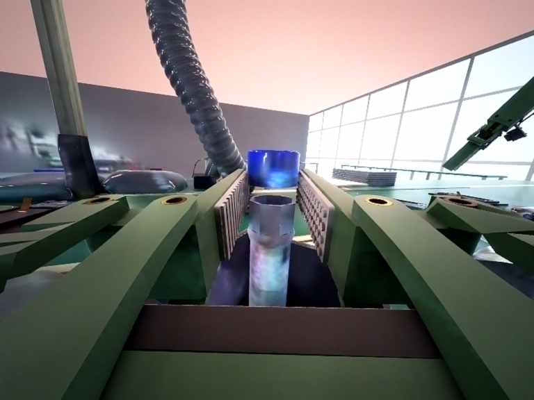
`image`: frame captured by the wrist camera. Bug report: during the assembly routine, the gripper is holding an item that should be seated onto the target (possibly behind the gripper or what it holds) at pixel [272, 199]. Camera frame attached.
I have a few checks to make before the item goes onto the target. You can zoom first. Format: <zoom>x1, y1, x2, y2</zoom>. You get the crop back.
<zoom>220, 140, 320, 240</zoom>
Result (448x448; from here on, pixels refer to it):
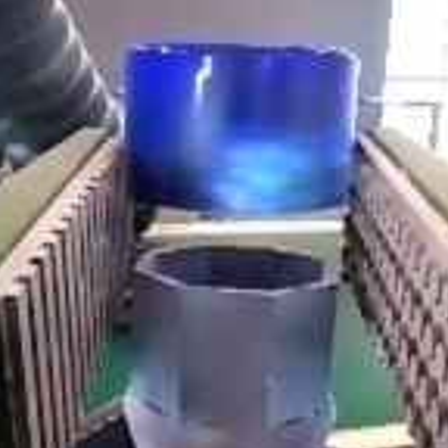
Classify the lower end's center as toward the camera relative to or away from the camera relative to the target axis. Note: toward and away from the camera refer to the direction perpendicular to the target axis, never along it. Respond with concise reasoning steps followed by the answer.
Lower end at (235, 193), target at (236, 265)
Gap along the axis ≈ 7.8 mm
Pushed straight on, it lands at (233, 242)
Its miss has a component of 22.7 px away from the camera
Scale that way ≈ 1.49 px/mm
Offset = 22.7 / 1.49 = 15.2 mm
So: Away
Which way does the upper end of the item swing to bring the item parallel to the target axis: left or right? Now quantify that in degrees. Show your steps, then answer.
Lower end at (235, 193)
20 mm back along its center line: (240, 58)
If it were straight, that would be at (242, 58)
The difference has a component of 2.0 px left
At about 6.8 px/mm, that's 2.0 / 6.8 = 0.3 mm
Its upper end leans asin(0.3 / 20) = 1° that way, so its lower end points right
So: 1 degree right
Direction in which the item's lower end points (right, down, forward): [-0.03, 0.97, 0.26]
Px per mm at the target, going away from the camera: 1.7
